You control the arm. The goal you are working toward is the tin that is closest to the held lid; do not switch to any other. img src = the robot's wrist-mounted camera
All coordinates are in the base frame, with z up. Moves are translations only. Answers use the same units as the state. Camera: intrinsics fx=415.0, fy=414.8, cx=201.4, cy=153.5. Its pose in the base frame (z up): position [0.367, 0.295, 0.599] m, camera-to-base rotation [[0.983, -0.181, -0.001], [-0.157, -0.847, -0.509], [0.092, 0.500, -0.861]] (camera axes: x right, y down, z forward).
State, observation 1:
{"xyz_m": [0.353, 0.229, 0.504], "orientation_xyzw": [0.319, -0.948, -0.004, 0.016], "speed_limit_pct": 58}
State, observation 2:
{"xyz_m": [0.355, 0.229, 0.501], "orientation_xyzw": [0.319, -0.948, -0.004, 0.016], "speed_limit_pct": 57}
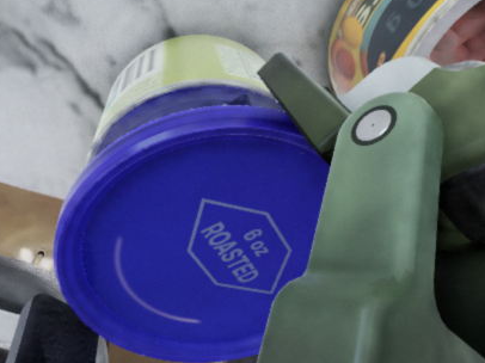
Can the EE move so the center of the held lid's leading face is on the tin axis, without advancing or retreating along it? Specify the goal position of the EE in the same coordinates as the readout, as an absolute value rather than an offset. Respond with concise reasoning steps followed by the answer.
Now at [0.355, 0.229, 0.501]
Move by [-0.001, -0.005, 0.000]
x: 0.355 - 0.001 = 0.354
y: 0.229 - 0.005 = 0.224
z: 0.501 + 0.000 = 0.501
Answer: [0.354, 0.224, 0.501]
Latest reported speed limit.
57%
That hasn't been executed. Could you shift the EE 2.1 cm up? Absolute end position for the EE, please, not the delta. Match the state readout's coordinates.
[0.355, 0.229, 0.522]
